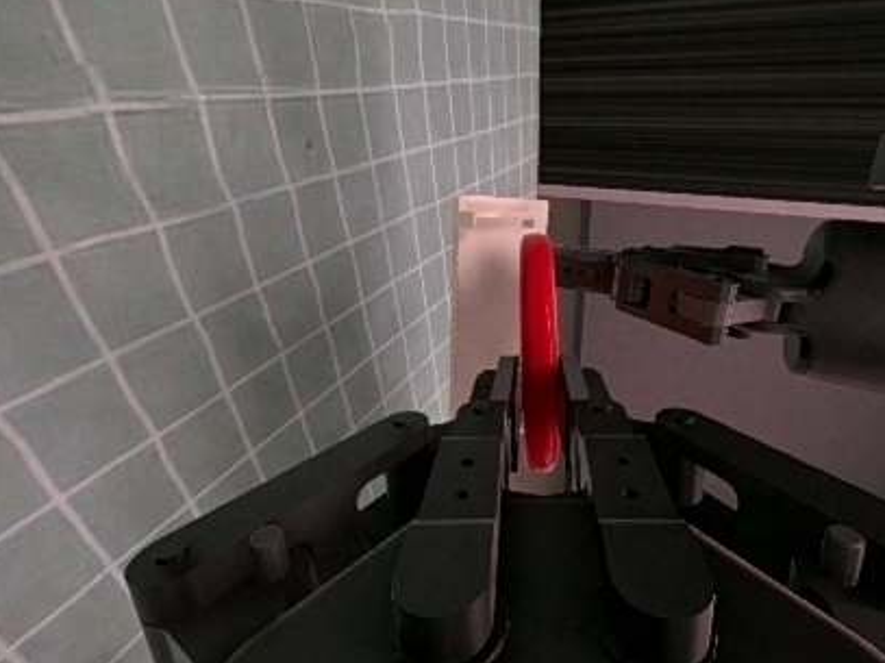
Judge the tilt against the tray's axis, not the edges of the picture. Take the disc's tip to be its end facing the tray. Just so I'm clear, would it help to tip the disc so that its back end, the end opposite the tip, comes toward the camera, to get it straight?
Yes

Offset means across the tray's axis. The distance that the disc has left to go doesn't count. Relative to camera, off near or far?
Near

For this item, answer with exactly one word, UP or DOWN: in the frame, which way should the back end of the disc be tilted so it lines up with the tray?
DOWN
